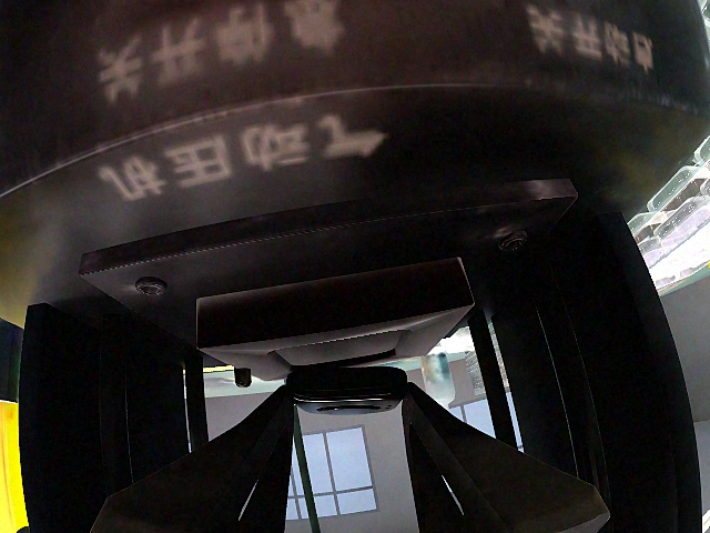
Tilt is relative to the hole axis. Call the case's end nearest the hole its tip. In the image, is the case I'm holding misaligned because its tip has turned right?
Yes

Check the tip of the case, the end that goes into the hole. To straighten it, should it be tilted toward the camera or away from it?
Toward the camera

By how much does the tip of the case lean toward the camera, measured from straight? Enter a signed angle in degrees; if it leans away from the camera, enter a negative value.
-5°

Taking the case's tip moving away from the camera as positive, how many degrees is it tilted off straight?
5°
